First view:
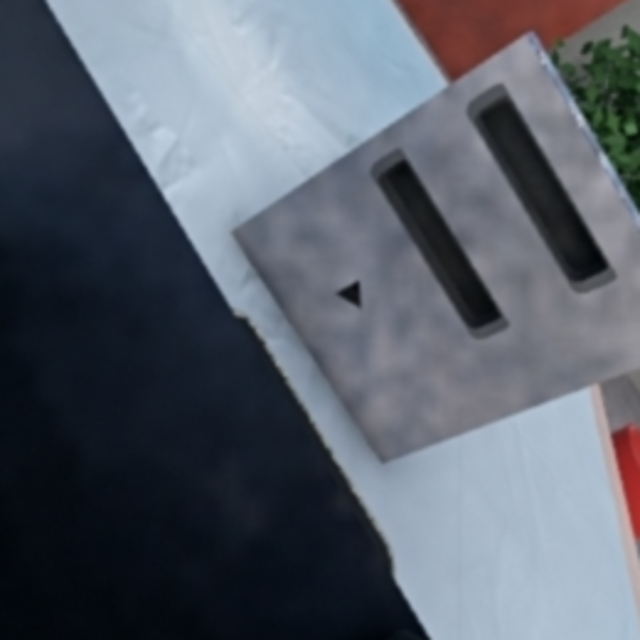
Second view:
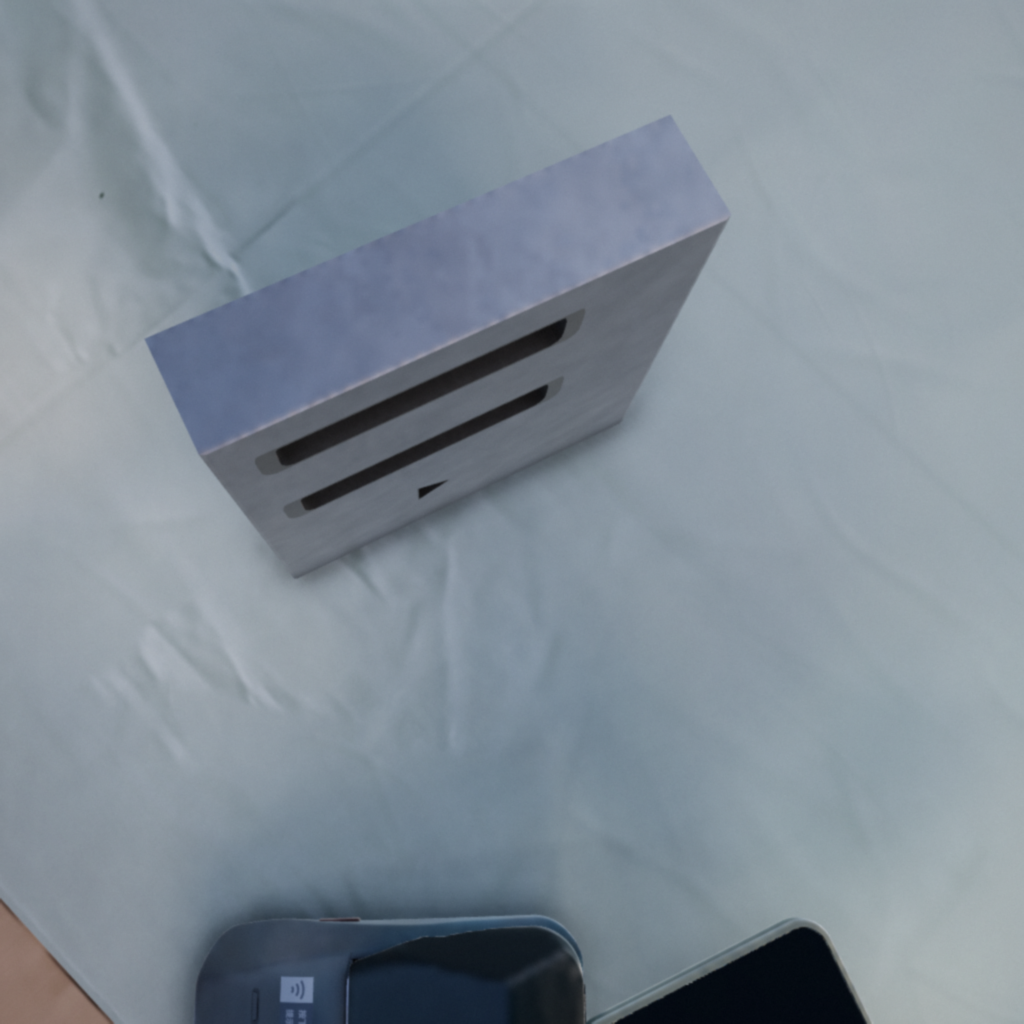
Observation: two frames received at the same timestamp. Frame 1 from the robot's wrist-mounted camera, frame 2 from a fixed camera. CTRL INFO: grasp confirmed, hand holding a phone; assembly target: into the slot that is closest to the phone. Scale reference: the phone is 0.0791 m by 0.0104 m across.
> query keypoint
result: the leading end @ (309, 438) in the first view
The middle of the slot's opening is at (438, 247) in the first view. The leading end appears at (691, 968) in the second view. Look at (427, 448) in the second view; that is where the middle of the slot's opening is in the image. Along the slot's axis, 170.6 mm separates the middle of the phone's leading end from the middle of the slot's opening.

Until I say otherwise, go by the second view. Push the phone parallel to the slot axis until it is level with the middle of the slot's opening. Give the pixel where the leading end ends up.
(423, 450)
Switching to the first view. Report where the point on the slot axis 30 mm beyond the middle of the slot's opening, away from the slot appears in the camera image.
(425, 267)
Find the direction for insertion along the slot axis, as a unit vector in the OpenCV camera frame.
[0.39, -0.36, 0.85]
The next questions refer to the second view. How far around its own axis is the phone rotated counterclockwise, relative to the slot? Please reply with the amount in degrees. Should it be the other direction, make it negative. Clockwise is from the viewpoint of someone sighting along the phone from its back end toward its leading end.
0
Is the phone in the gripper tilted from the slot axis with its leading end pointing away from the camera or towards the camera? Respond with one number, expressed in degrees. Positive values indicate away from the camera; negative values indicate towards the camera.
2
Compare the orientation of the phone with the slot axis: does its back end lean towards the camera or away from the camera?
towards
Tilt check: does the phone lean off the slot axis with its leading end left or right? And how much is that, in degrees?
3° right
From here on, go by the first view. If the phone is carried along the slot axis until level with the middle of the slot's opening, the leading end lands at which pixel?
(435, 246)
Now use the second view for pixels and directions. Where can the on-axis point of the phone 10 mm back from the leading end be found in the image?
(707, 1003)
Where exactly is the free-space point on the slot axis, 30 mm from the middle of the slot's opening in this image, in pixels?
(470, 531)
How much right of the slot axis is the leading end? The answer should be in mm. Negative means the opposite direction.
-1.4
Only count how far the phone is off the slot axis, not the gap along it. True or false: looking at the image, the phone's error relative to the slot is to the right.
False
